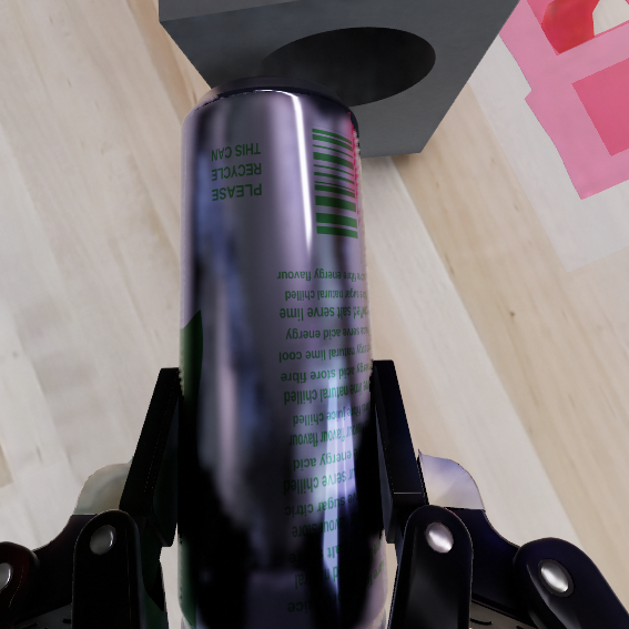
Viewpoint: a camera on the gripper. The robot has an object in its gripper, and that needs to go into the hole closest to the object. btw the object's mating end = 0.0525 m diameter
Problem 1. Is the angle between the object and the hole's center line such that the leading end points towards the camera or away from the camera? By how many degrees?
Away, 6°
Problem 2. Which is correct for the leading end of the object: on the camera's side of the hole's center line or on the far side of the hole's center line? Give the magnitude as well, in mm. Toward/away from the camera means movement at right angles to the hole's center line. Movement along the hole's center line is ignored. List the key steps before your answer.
Leading end at [269, 113], hole at [341, 76]
Gap along the axis ≈ 10.6 mm
Pushed straight in, it lands at [267, 79]
Its miss has a component of 4.4 px towards the camera
Scale that way ≈ 1.41 px/mm
Offset = 4.4 / 1.41 = 3.1 mm
=> Camera's side, 3.1 mm
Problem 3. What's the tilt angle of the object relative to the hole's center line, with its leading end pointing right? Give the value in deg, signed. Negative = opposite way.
1
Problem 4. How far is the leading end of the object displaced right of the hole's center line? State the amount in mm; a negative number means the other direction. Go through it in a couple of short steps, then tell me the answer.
Leading end at [269, 113], hole at [341, 76]
Gap along the axis ≈ 10.6 mm
Pushed straight in, it lands at [267, 79]
Its miss has a component of 74.4 px left
Scale that way ≈ 3.28 px/mm
Offset = 74.4 / 3.28 = 22.7 mm
=> -22.7
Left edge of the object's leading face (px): [196, 118]
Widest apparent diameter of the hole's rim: 184 px
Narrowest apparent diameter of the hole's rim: 78 px
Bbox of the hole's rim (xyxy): [252, 27, 435, 109]
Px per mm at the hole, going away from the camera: 1.4
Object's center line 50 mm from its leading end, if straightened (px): [278, 278]
